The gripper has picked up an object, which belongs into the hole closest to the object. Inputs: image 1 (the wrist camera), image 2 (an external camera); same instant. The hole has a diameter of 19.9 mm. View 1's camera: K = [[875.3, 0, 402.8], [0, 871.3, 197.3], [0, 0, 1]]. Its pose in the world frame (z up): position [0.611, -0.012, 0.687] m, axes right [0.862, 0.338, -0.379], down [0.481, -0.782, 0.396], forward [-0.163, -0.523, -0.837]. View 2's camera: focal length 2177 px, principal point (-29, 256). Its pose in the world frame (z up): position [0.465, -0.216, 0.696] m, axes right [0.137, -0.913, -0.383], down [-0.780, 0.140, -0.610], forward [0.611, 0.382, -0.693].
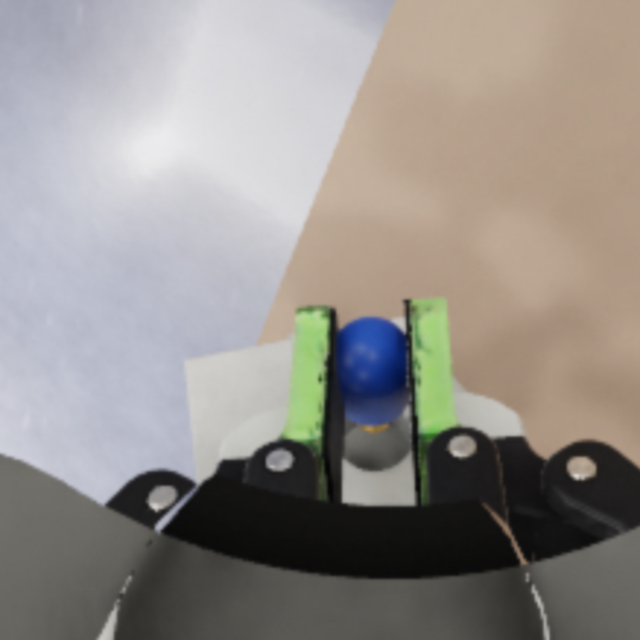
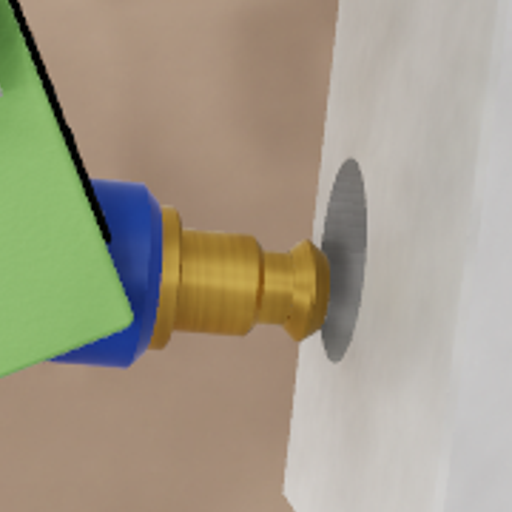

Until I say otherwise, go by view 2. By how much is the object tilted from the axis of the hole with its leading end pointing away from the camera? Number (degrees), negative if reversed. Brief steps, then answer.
If it were straight, the object would be seen about 78° from end-on
It's seen about 76° from end-on
Its tail end leans 78 - 76 = 2° towards the camera, so its leading end points away from the camera
Answer: 2
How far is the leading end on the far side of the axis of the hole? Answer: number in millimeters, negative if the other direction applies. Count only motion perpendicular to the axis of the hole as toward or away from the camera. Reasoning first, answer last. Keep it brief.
View 2: leading end at (321, 292), hole at (341, 260)
View 1: leading end at (373, 414), hole at (374, 430)
Let g be the gap along the axis, d the offset away from view 2's camera, and s the offset downward in view 2
s ≈ 3.2 mm
In view 2 it looks 1.7 mm out along the axis: 0.98 g + 0.22 d = 1.7
In view 1 it looks -0.2 mm across the axis (right is positive): 0.93 d - 0.37 s = -0.2
Solving: g = 1.5 mm, d = 1.1 mm
Answer: 1.1
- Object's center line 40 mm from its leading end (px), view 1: (370, 349)
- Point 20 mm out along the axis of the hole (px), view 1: (374, 400)
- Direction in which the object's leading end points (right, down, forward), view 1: [-0.01, 0.54, 0.84]
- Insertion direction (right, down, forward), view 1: [-0.03, 0.55, 0.83]
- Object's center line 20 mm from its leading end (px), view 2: (117, 274)
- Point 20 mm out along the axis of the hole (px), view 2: (136, 244)
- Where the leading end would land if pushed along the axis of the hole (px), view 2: (336, 293)
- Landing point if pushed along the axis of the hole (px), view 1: (373, 416)
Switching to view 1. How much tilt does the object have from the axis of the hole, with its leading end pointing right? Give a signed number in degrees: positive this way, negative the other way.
1
